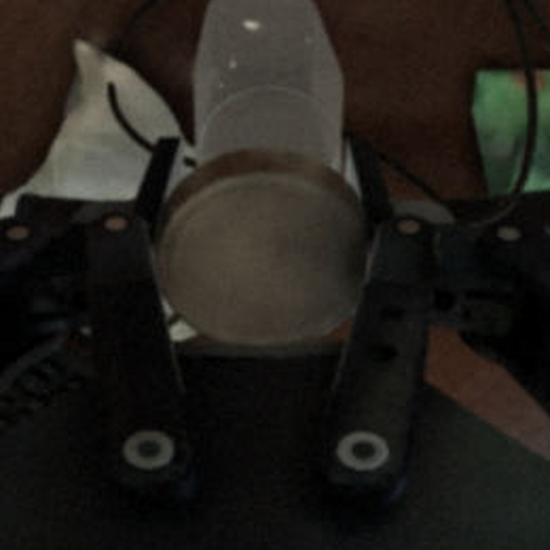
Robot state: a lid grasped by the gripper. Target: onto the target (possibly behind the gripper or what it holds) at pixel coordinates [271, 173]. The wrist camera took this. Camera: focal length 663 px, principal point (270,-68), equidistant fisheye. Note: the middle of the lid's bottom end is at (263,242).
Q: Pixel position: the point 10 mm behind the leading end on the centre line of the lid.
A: (263,267)
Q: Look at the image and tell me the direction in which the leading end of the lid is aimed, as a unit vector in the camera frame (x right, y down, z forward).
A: [-0.01, -0.07, 1.00]
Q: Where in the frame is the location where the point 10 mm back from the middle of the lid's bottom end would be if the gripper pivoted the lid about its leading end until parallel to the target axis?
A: (263,270)
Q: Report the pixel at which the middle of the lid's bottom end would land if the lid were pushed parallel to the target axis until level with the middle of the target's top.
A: (262,173)
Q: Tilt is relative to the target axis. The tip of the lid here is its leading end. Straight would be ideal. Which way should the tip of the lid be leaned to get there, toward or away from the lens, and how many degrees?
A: Toward the lens, 4°
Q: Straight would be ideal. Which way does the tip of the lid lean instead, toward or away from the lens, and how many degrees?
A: Away from the lens, 4°
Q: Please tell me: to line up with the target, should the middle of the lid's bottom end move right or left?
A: Right
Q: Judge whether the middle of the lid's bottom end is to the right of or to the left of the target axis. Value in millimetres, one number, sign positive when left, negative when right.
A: +2.1
